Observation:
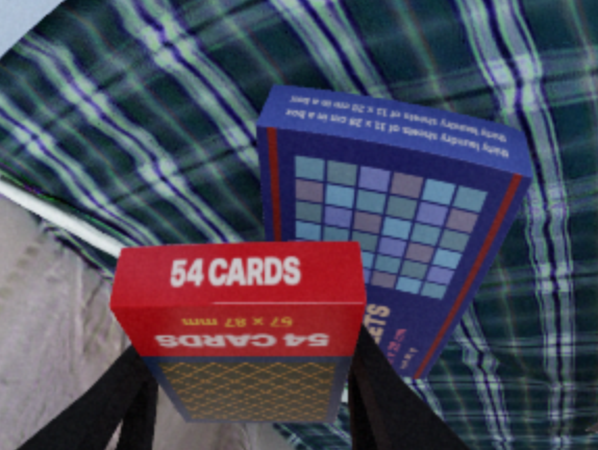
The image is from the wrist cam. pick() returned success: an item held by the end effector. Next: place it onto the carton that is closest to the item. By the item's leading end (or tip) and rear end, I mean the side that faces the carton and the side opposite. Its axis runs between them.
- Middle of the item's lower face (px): (251, 328)
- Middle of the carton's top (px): (367, 288)
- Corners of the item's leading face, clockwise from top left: (119, 245), (361, 238), (334, 380), (187, 380)
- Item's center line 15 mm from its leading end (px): (250, 372)
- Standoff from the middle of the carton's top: 19 mm
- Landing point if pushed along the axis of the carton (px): (266, 280)

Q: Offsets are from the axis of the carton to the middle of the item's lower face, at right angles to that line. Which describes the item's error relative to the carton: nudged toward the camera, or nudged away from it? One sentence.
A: It's nudged away from the camera.

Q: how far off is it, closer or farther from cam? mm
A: farther, 10 mm

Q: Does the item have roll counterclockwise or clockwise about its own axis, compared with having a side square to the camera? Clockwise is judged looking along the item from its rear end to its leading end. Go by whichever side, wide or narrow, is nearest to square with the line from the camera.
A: Counterclockwise

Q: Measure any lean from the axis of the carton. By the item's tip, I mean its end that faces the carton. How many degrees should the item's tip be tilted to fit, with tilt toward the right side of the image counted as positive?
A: 14°

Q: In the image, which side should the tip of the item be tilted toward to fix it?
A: Right
